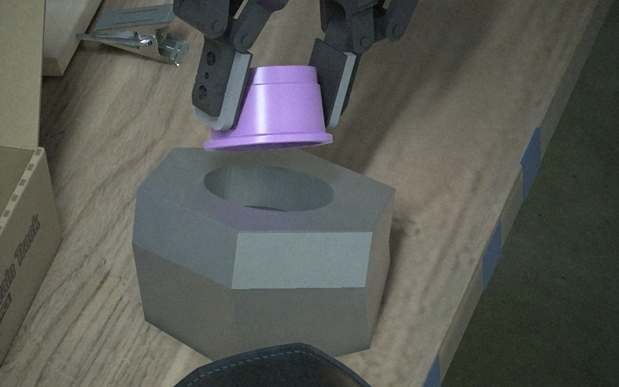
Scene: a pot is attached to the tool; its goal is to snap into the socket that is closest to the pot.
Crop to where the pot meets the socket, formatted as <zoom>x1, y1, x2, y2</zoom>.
<zoom>110, 0, 400, 290</zoom>
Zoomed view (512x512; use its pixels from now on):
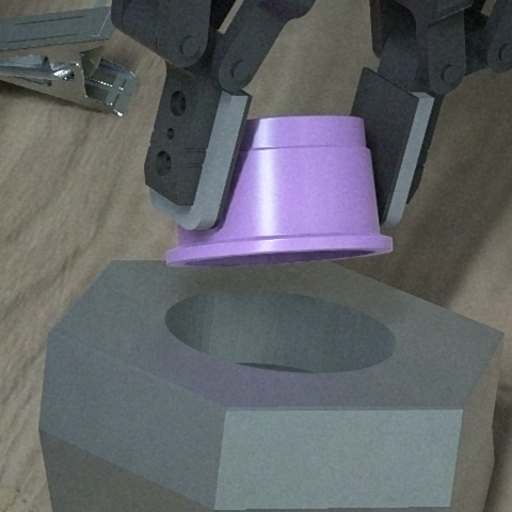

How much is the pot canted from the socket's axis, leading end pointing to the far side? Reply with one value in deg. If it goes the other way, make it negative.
-22

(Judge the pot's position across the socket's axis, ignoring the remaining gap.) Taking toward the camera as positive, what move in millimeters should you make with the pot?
2.3 mm

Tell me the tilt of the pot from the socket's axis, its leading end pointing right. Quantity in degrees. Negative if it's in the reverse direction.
+11

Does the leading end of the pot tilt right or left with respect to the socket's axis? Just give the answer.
right
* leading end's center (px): (279, 258)
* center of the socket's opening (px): (281, 330)
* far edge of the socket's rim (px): (285, 292)
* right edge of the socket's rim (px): (397, 344)
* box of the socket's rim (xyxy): [164, 290, 396, 373]
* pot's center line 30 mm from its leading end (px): (272, 141)
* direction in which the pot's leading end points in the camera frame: [0.06, 1.00, -0.03]
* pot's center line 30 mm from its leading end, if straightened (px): (293, 146)
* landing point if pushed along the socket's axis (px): (271, 326)
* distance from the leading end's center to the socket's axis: 3.4 mm
